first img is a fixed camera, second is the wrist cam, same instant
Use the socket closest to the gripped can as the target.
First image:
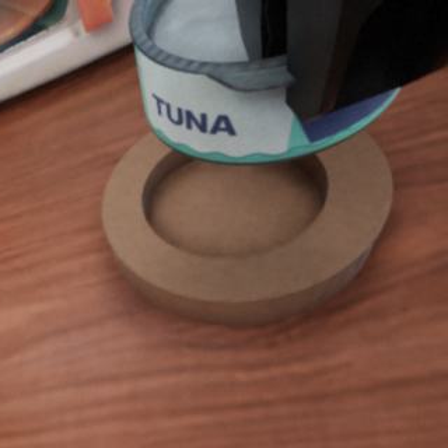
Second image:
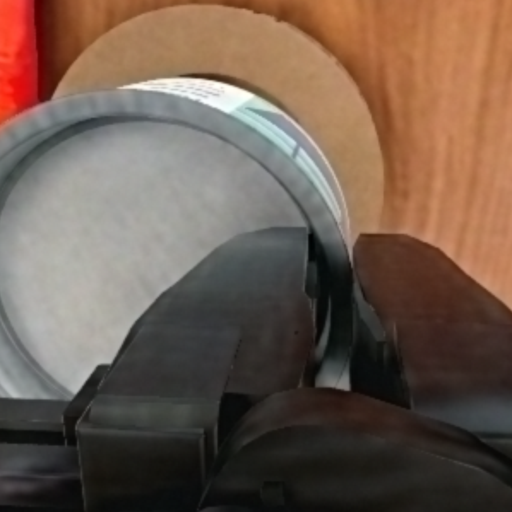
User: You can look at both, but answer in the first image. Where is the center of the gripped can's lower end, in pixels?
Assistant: [259, 84]
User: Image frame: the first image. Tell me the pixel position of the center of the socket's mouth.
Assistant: [226, 188]
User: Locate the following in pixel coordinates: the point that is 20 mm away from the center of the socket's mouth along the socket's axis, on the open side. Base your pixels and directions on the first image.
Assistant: [226, 155]
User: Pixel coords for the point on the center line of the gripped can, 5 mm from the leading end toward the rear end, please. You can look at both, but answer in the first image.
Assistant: [260, 70]
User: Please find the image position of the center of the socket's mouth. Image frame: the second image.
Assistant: [208, 187]
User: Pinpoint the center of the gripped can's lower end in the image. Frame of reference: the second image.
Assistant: [191, 236]
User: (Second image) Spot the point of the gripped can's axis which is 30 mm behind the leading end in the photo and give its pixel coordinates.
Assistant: [142, 302]
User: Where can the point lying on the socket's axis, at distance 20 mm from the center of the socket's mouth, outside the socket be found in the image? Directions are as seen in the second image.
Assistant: [191, 207]
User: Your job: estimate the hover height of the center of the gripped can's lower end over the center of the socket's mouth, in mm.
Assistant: 56.5 mm
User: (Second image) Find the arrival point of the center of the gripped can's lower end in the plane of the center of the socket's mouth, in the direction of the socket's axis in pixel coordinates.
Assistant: [240, 171]
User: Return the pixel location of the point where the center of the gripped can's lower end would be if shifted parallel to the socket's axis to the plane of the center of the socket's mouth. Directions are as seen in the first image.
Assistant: [250, 200]
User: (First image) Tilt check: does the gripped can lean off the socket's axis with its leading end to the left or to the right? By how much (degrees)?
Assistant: 0°
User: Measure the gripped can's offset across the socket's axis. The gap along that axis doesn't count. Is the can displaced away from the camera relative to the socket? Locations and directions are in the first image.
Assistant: No
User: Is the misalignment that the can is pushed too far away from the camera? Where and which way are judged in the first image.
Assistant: No
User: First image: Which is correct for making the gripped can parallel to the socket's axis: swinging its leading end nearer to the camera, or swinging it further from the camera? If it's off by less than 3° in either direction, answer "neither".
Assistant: neither
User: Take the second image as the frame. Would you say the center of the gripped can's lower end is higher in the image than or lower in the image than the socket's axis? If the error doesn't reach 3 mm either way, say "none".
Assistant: higher
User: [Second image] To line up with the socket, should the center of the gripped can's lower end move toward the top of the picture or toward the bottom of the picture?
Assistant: down
